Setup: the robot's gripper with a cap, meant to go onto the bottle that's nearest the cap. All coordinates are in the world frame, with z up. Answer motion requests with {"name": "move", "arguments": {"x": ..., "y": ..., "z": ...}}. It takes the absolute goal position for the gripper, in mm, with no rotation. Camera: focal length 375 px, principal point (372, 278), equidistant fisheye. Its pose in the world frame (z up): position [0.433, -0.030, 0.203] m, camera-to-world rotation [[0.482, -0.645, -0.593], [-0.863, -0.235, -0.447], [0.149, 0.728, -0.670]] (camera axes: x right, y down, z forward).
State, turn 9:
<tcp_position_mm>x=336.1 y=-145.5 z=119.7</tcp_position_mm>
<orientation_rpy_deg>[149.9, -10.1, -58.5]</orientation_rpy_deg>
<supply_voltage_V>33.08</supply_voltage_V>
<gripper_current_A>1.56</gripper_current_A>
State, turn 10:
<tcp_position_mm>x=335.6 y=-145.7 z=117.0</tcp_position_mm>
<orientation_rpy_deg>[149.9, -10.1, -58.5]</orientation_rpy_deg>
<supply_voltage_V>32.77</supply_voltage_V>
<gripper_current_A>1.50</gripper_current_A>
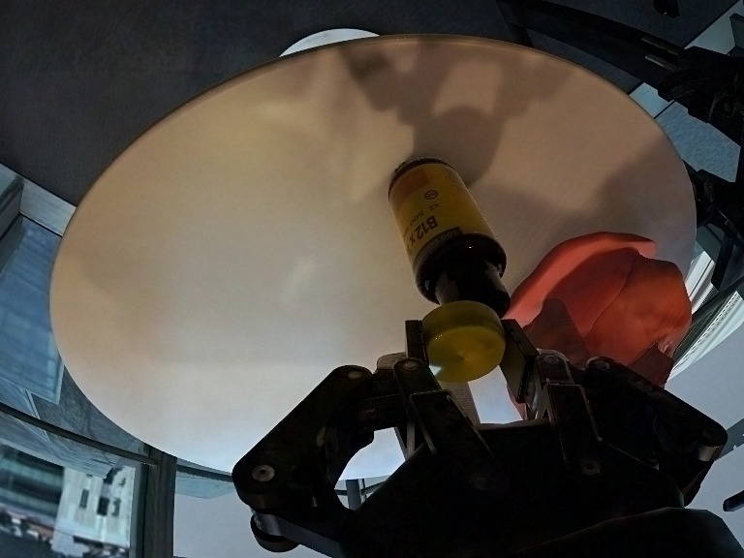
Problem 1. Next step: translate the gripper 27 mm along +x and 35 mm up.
{"name": "move", "arguments": {"x": 362.6, "y": -145.7, "z": 152.0}}
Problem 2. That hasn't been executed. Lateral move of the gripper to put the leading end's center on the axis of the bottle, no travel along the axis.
{"name": "move", "arguments": {"x": 344.2, "y": -155.1, "z": 117.0}}
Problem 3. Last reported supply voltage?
32.77 V
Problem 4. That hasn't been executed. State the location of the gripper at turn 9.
x=336.1 y=-145.5 z=119.7
